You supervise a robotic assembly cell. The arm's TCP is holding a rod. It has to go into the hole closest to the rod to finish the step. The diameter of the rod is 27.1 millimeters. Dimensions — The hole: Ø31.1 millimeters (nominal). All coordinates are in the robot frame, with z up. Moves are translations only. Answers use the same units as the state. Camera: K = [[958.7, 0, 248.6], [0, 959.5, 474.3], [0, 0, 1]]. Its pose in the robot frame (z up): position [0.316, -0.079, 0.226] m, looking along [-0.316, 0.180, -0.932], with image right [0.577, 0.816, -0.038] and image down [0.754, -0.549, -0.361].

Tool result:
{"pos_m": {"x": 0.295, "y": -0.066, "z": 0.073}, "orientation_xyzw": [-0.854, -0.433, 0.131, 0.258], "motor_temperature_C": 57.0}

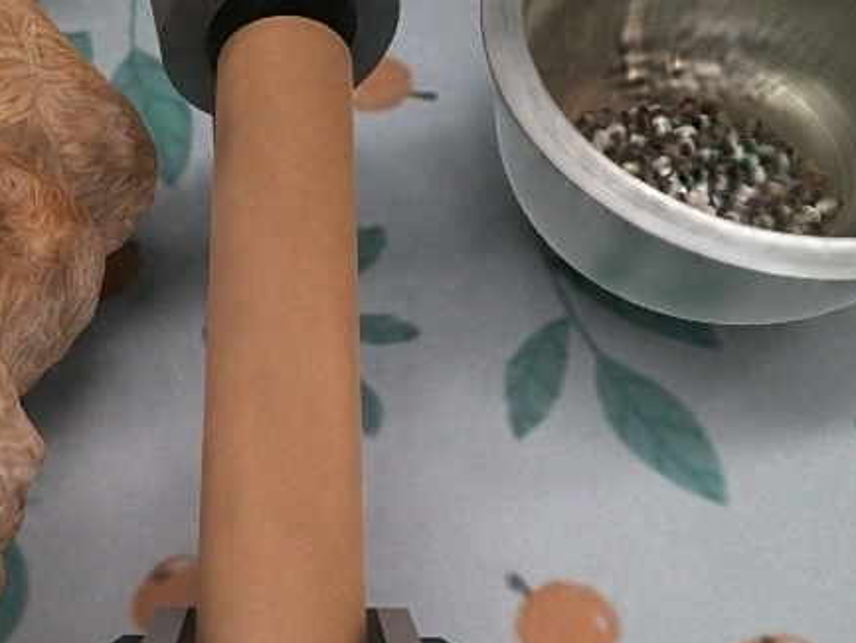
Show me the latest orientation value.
[-0.854, -0.433, 0.131, 0.258]
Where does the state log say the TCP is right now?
{"x": 0.295, "y": -0.066, "z": 0.073}
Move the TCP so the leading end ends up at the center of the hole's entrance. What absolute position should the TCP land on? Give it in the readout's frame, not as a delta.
{"x": 0.291, "y": -0.064, "z": 0.076}
